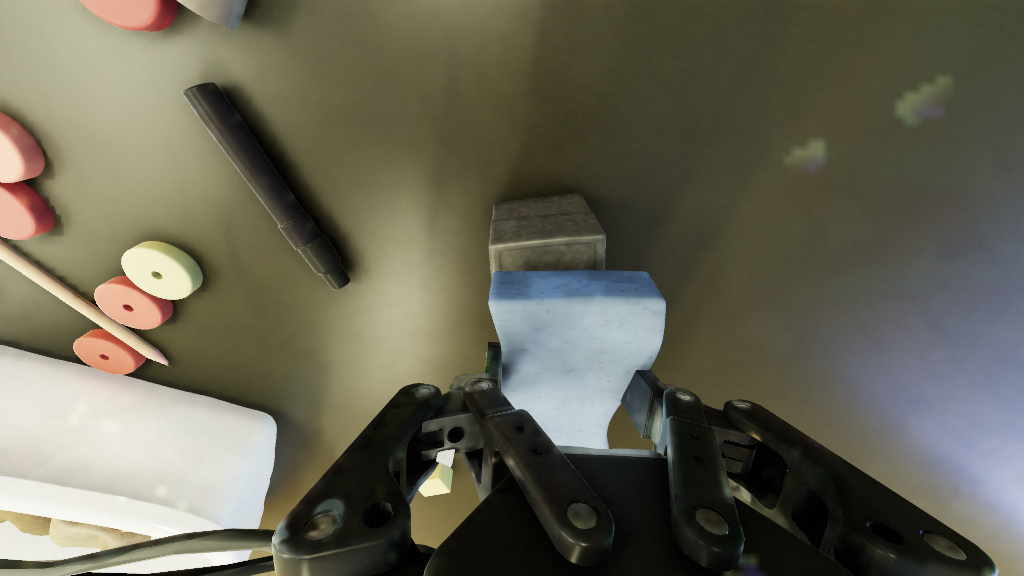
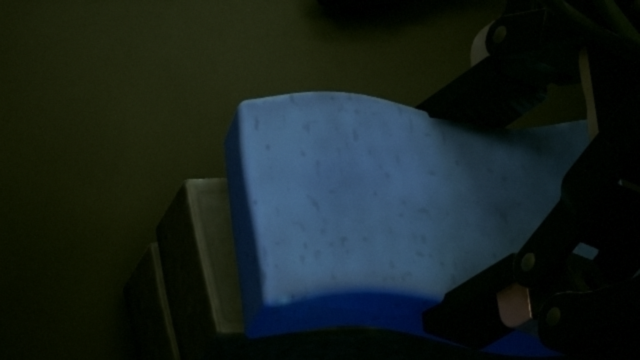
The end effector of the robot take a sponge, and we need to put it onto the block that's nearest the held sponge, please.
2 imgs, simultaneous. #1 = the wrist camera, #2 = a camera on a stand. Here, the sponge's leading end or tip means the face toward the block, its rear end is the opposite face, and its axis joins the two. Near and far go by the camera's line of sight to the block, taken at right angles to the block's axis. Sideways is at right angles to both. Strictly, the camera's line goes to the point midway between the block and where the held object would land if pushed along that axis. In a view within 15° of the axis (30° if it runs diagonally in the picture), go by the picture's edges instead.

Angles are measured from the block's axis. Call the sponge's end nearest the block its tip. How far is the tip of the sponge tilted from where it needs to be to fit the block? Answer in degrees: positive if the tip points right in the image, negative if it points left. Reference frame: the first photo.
+2°

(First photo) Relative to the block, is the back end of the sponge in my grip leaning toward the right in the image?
No

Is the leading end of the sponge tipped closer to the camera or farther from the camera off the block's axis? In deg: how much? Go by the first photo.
Closer, 4°

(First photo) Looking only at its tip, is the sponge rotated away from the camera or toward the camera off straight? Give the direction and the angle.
Toward the camera, 4°

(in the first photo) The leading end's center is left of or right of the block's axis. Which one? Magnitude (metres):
Right, 0.0026 m

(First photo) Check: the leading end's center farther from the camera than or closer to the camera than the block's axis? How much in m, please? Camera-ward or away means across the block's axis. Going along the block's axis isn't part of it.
Closer, 0.0002 m

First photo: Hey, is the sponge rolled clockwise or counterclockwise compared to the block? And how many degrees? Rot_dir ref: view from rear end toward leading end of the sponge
Clockwise, 9°
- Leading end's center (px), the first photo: (557, 357)
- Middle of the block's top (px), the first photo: (550, 348)
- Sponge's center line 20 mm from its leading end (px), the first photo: (562, 391)
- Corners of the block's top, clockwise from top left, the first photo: (486, 243), (608, 232), (594, 419), (512, 425)
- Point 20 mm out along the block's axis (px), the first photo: (555, 378)
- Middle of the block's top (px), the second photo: (409, 250)
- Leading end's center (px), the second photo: (422, 245)
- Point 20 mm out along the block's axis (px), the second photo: (435, 215)
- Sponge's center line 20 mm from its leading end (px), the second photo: (444, 209)
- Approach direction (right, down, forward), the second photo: [-0.33, 0.50, 0.80]
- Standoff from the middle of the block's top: 0.0072 m
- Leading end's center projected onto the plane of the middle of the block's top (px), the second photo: (412, 258)
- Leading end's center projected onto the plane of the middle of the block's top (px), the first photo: (555, 347)

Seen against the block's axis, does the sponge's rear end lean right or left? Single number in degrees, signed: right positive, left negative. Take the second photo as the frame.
-4

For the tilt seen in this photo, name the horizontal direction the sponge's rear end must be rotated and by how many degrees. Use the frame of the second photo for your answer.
Right, 4°
